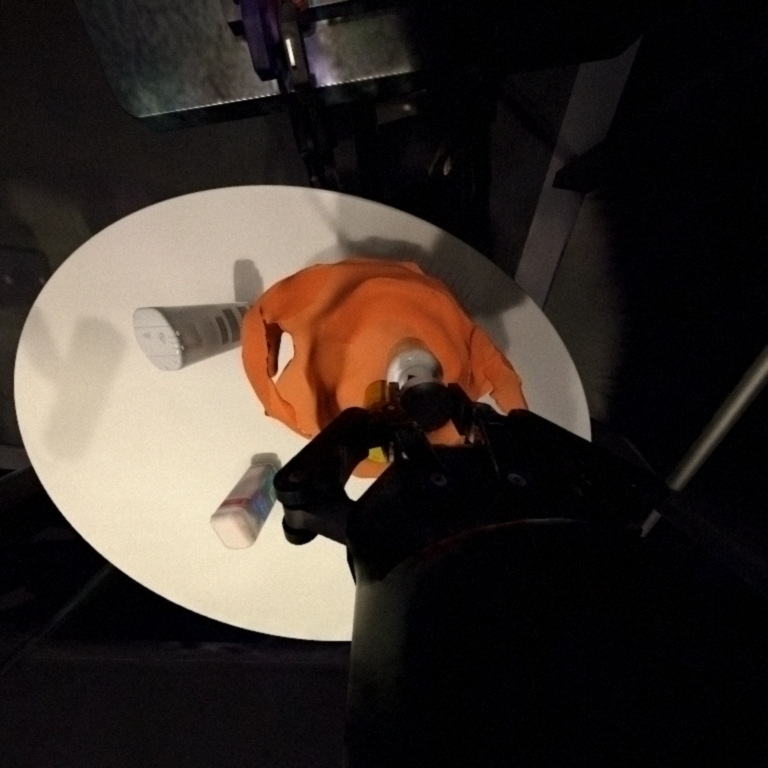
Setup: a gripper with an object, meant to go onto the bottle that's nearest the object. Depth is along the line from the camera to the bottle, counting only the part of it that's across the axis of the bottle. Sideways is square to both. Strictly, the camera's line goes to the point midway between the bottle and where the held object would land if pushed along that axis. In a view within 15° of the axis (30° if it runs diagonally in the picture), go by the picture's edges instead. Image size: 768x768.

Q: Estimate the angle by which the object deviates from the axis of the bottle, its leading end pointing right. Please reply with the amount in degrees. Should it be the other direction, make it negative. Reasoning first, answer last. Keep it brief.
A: Leading end at (422, 398)
10 mm back along its center line: (424, 404)
If it were straight, that would be at (424, 404)
The difference has a component of 0.2 px right
At about 1.42 px/mm, that's 0.2 / 1.42 = 0.1 mm
Its rear end leans asin(0.1 / 10) = 1° that way, so its leading end points left
Final answer: -1

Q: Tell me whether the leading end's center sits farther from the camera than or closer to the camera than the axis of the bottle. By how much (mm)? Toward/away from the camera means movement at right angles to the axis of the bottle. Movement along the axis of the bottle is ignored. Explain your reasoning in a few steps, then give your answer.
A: Leading end at (422, 398), bottle at (418, 387)
Gap along the axis ≈ 30.5 mm
Pushed straight on, it lands at (417, 382)
Its miss has a component of 4.5 px closer to the camera
Scale that way ≈ 1.04 px/mm
Offset = 4.5 / 1.04 = 4.3 mm
Final answer: closer, 4.3 mm

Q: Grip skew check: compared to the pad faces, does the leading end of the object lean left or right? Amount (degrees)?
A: 0 degrees
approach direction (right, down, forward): [0.01, -0.38, 0.93]
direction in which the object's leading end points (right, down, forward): [-0.01, -0.38, 0.93]
